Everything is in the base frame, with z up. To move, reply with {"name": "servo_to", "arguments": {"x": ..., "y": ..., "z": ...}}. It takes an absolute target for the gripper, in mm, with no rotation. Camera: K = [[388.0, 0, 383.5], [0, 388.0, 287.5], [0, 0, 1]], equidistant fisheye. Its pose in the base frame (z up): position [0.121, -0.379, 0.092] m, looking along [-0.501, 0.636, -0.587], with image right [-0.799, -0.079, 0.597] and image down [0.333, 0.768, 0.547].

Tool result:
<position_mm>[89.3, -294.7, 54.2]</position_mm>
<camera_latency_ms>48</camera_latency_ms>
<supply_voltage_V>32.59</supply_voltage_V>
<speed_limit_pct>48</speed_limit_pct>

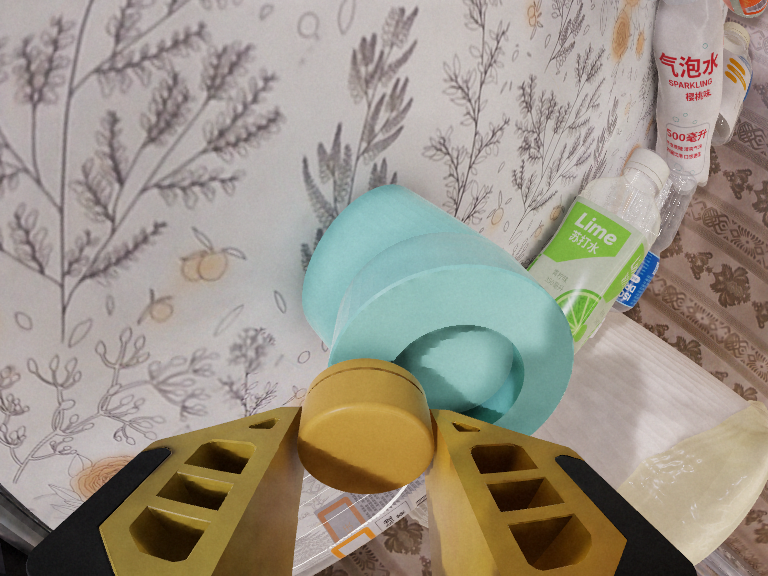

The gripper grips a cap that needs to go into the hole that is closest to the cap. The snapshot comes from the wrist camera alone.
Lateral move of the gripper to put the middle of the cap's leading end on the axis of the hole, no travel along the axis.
{"name": "servo_to", "arguments": {"x": 70.8, "y": -299.4, "z": 66.4}}

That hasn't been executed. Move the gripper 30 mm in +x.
{"name": "servo_to", "arguments": {"x": 119.3, "y": -294.7, "z": 54.2}}
